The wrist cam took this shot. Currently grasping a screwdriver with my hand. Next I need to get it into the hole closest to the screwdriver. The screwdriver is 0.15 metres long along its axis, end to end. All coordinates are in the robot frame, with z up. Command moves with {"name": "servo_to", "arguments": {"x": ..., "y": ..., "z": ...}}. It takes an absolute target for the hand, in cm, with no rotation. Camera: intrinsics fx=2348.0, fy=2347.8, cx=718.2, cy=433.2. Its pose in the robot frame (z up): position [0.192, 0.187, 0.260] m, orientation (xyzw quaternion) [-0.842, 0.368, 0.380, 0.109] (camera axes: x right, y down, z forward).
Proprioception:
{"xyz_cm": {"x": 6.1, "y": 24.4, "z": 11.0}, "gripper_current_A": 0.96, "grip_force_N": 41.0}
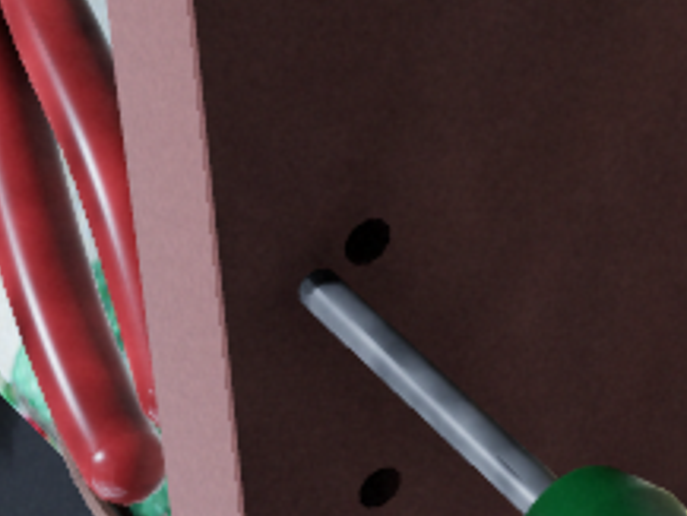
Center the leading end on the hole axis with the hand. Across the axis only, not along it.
{"name": "servo_to", "arguments": {"x": 6.5, "y": 24.5, "z": 10.3}}
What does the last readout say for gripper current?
0.96 A
